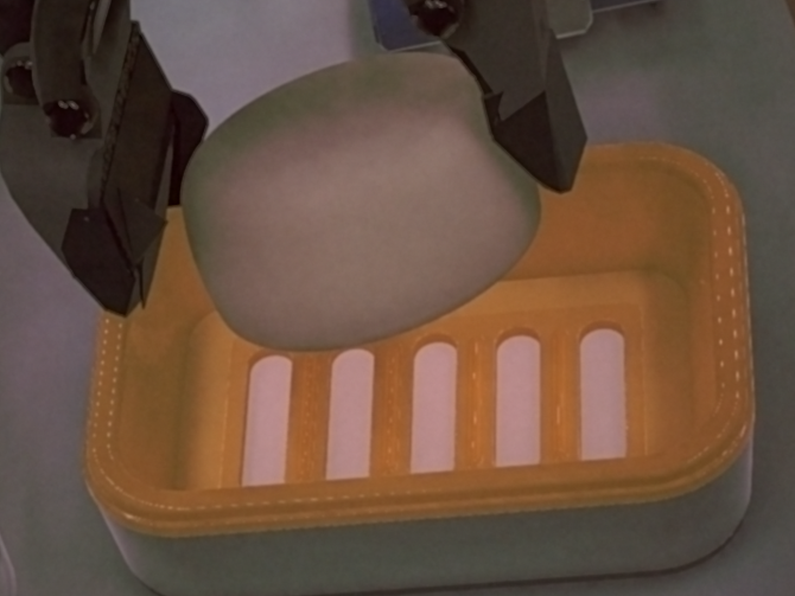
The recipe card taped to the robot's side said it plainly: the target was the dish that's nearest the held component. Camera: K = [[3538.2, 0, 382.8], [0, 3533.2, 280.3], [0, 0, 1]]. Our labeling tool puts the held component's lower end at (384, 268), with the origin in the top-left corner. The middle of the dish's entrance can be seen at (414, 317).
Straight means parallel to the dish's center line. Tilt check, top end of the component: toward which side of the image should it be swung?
Right
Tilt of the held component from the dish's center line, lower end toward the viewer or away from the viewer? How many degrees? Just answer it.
19.4° toward
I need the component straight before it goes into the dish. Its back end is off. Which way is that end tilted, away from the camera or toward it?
Away from the camera.
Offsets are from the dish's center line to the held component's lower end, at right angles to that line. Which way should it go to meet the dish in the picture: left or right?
Right
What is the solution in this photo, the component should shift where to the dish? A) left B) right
B
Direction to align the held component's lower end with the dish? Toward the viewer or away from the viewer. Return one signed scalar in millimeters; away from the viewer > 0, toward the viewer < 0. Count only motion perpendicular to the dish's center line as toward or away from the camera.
2.6
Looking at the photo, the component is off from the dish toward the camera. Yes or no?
Yes
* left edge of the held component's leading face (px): (229, 320)
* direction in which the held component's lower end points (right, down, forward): [0.31, 0.85, 0.43]
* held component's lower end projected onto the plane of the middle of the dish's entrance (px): (397, 330)
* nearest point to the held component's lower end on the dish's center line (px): (401, 255)
